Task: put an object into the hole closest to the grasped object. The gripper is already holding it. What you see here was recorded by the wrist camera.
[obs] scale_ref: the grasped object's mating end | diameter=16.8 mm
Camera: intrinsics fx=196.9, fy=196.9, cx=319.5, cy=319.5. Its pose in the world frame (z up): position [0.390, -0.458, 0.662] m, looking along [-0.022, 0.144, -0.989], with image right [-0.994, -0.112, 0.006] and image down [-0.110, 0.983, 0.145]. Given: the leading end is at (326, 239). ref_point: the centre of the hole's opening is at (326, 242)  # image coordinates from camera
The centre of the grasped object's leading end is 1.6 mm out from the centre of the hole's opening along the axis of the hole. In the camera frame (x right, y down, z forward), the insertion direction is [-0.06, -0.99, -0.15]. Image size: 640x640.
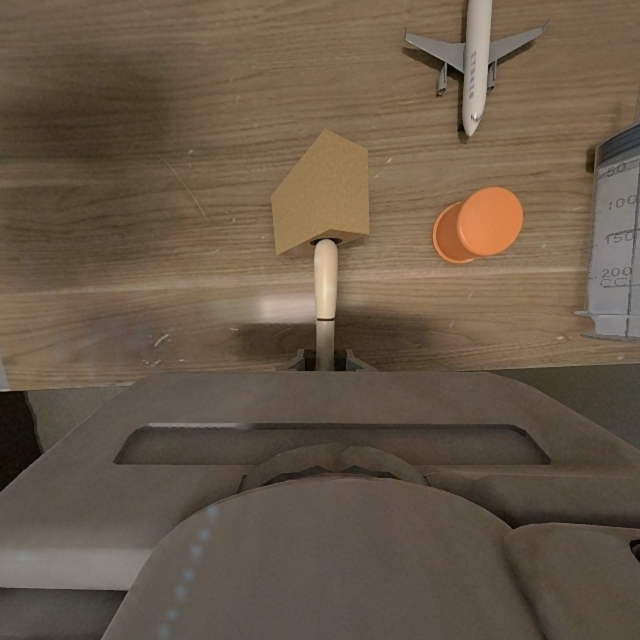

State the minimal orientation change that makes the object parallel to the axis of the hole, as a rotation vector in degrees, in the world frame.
[1, 0, 4]
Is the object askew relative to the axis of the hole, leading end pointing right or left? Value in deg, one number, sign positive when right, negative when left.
+4
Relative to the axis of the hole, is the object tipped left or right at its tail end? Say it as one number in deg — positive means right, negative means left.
-4
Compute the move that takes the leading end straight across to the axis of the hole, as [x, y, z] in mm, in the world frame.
[-0.4, -0.1, -14.3]
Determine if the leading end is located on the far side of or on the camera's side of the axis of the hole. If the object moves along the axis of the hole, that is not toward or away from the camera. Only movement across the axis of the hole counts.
Camera's side
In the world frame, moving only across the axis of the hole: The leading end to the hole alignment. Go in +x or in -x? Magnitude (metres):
0.0004 m -x
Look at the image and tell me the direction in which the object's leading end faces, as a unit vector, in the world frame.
[0.11, -0.99, 0.03]
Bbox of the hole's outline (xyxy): [312, 238, 339, 245]
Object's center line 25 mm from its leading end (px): (325, 276)
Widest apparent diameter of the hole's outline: 27 px
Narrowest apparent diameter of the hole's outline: 7 px
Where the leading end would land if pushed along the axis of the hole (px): (326, 237)
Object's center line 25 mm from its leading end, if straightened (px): (328, 276)
